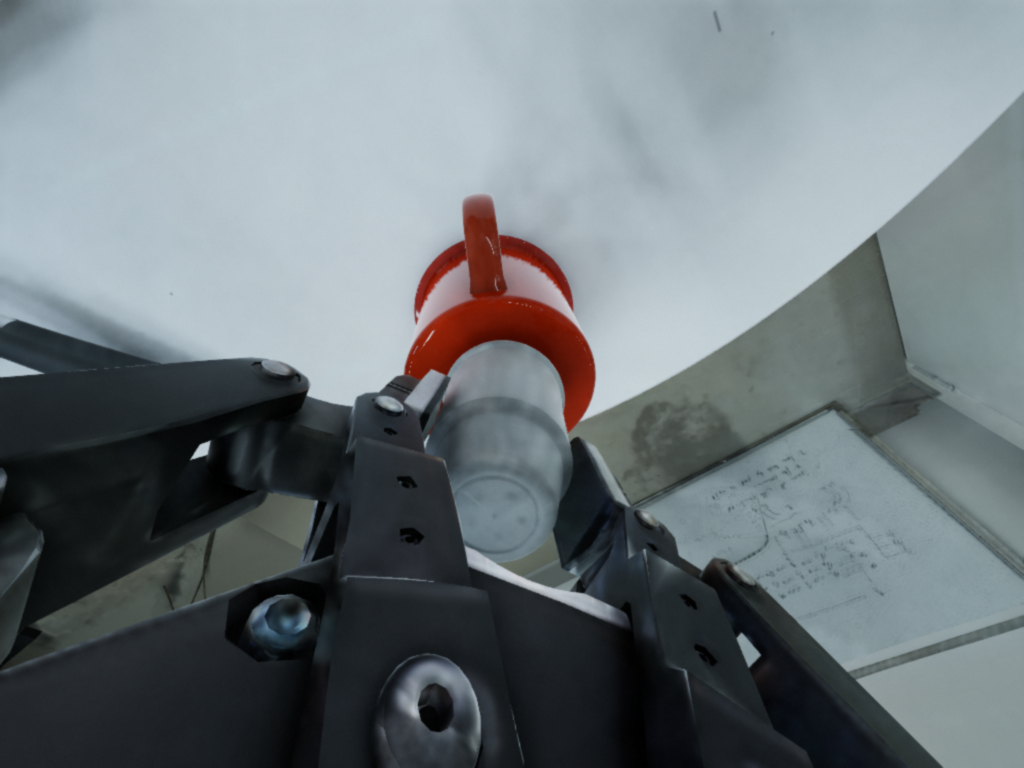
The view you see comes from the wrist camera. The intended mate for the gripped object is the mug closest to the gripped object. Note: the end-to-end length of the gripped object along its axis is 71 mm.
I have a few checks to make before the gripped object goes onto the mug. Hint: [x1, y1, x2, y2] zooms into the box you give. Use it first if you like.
[290, 190, 850, 750]
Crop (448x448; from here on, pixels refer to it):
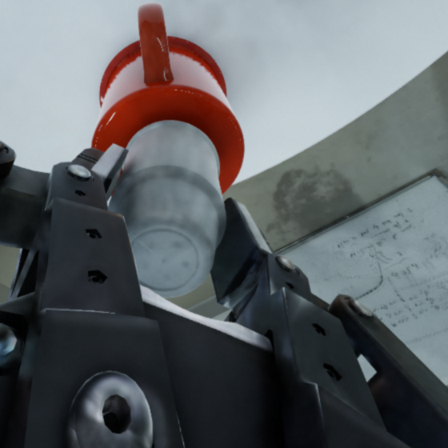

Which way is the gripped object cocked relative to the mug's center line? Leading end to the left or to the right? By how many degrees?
4° right

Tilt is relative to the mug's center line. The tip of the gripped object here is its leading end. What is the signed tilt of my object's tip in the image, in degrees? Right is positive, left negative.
4°

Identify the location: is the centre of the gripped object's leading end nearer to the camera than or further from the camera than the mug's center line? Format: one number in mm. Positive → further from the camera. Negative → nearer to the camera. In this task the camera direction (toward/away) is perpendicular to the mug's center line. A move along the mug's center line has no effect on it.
-4.2

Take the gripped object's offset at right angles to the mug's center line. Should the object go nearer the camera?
No

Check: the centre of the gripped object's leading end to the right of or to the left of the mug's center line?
right

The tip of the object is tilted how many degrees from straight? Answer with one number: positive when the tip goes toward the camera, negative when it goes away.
-14°

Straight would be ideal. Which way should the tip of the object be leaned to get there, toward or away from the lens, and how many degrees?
Toward the lens, 14°

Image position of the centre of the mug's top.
(168, 161)

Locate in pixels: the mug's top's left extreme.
(92, 166)

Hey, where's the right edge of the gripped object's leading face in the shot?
(219, 164)

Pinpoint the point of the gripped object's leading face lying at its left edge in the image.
(123, 168)

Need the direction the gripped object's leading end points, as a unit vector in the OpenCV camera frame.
[0.02, -0.31, 0.95]

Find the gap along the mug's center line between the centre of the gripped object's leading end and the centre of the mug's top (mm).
11.0

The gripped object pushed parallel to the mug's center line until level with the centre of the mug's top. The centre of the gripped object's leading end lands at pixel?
(170, 154)

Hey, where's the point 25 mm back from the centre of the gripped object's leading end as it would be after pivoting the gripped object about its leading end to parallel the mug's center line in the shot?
(173, 201)

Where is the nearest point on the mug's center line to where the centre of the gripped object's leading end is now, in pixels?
(169, 173)
